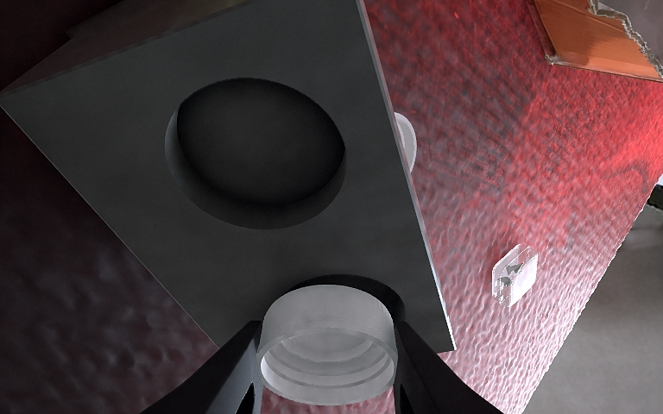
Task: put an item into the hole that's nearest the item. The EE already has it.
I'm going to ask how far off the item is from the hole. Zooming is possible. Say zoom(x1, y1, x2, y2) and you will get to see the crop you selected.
zoom(200, 114, 500, 414)
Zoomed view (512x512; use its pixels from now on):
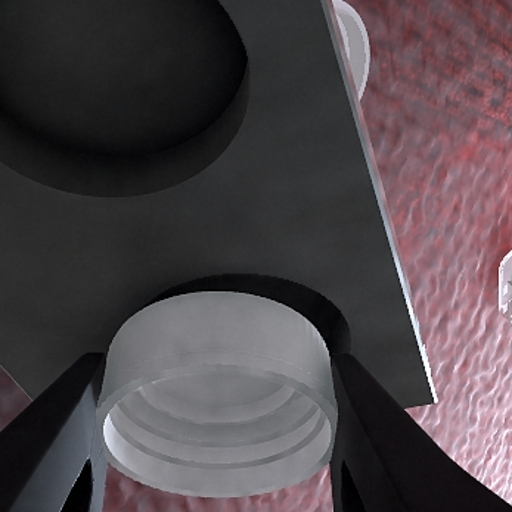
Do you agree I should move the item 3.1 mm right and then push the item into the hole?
Yes. It's already straight, so go ahead.
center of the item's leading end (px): (218, 356)
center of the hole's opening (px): (239, 348)
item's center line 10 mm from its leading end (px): (217, 414)
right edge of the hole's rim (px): (350, 347)
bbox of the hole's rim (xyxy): [127, 273, 351, 409]
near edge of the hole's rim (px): (239, 273)
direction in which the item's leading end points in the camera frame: [0.01, -0.64, 0.77]
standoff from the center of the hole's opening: 1.7 mm
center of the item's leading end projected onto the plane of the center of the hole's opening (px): (218, 347)
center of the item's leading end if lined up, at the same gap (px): (239, 357)
